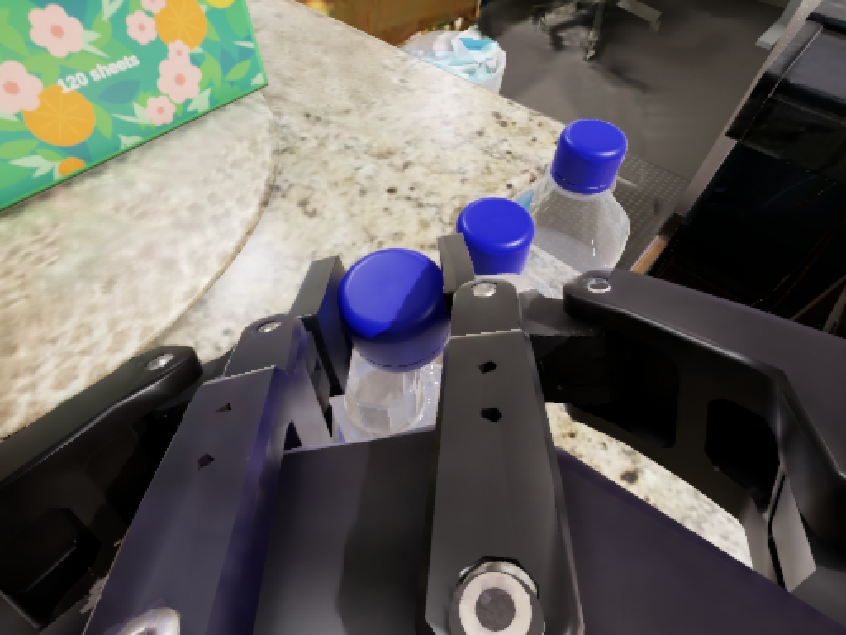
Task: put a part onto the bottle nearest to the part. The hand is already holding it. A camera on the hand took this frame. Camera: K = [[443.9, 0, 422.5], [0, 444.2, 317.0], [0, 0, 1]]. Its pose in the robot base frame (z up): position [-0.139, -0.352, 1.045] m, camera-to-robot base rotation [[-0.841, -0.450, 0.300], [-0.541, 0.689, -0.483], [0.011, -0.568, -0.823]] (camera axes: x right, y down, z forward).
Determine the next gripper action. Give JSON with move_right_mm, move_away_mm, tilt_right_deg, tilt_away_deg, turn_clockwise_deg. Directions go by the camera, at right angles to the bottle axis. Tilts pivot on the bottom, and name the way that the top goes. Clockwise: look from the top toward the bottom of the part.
{"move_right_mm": -7.0, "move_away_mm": -10.3, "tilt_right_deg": 7, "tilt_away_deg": 2, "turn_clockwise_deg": 0}
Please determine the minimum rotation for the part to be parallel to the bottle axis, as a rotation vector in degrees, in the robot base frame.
[6, -4, 0]
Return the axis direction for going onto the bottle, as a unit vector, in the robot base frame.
[0.00, 0.00, -1.00]
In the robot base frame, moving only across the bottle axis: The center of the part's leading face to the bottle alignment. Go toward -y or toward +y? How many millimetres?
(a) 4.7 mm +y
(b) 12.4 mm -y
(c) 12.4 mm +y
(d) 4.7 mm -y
c
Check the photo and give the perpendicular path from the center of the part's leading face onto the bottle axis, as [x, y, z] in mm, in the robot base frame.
[-1.2, 12.4, 0.0]
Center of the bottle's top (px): [381, 372]
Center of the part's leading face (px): [401, 327]
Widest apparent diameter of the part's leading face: 101 px
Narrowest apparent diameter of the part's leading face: 85 px
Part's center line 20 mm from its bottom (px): [389, 287]
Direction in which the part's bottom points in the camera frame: [0.11, 0.52, 0.85]
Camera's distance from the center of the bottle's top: 13.0 cm
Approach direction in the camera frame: [-0.01, 0.57, 0.82]
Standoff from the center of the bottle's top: 7.1 mm
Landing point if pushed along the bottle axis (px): [401, 340]
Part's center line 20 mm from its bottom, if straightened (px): [398, 283]
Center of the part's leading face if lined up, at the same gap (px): [379, 360]
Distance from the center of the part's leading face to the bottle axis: 12.5 mm
